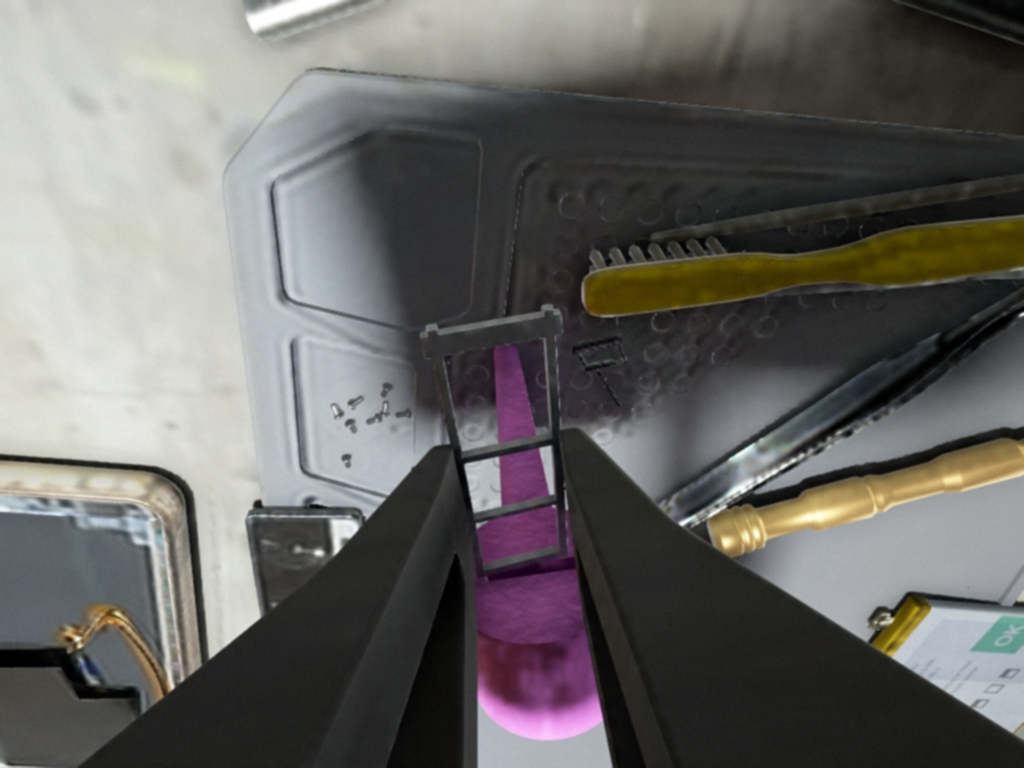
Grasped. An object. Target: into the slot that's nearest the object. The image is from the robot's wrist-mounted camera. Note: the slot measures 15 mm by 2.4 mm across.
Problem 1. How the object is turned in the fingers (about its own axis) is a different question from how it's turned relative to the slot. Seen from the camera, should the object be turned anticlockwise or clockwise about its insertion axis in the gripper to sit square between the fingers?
Clockwise
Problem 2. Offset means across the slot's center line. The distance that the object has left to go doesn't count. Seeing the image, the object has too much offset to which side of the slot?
The left
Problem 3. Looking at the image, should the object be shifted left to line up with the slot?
No
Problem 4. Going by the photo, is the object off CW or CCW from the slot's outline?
It's off 5° CCW.
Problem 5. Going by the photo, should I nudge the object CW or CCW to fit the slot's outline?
Nudge it 5° CW.
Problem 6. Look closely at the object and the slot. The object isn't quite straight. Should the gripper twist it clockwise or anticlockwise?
clockwise
